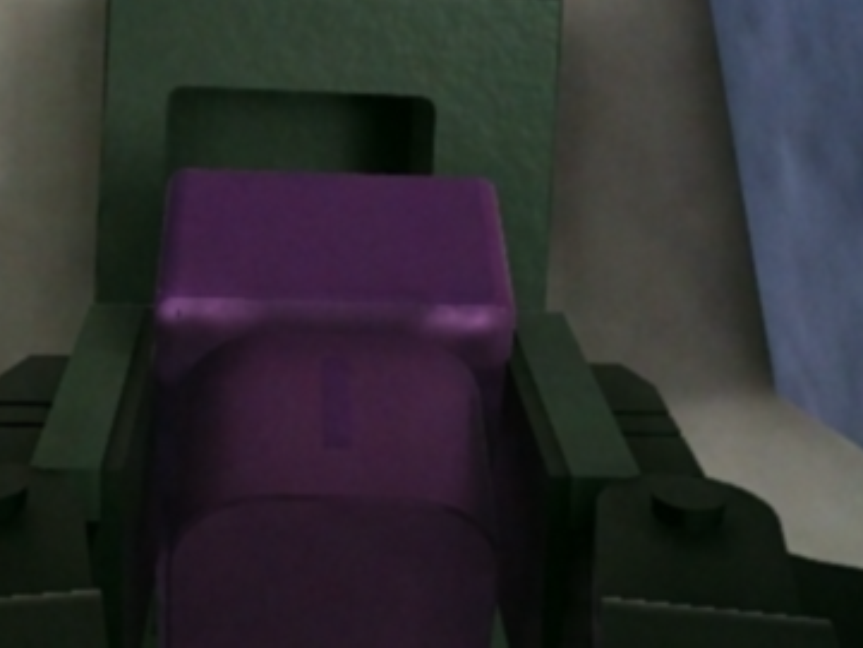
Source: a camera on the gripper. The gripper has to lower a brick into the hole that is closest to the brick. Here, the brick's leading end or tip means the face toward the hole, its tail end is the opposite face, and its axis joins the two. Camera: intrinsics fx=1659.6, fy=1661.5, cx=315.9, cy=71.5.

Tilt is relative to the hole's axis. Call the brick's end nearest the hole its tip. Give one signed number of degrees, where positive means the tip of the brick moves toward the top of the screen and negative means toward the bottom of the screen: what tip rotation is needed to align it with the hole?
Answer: -29.0
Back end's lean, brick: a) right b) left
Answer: b
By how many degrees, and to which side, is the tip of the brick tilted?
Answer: 5.0° to the right
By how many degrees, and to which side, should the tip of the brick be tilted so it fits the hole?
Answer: 5.0° to the left
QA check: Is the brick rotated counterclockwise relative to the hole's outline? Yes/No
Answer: Yes
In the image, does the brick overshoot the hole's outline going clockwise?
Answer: No.
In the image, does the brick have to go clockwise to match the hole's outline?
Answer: Yes.
